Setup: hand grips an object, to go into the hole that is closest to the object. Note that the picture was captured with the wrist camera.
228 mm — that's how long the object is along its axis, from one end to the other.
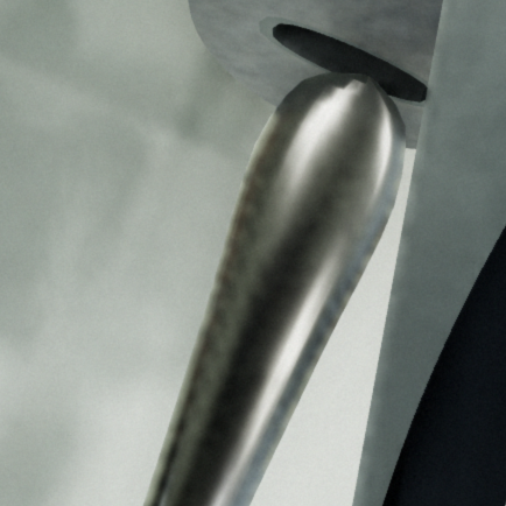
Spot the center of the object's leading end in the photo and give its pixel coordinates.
[362, 80]
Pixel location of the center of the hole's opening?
[352, 64]
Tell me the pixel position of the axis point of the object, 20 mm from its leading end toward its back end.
[299, 247]
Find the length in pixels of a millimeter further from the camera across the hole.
4.5
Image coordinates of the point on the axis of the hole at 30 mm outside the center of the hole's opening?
[263, 315]
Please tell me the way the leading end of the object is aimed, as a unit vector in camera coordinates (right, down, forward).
[0.36, -0.93, 0.03]
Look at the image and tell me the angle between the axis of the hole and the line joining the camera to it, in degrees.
62
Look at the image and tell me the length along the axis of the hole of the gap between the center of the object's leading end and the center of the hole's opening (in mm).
1.3
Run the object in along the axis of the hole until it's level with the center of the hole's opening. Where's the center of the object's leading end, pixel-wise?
[366, 70]
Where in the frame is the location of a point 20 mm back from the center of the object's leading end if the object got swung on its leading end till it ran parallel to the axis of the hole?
[304, 246]
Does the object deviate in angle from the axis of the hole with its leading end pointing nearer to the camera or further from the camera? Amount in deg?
4° nearer
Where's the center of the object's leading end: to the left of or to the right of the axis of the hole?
Right
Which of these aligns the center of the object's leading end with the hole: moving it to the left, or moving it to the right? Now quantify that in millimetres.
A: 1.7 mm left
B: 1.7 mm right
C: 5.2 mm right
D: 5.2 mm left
A
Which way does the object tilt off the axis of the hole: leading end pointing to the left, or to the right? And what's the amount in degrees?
1° right
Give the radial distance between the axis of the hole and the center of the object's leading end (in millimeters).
1.7
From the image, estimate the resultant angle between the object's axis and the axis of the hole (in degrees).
4
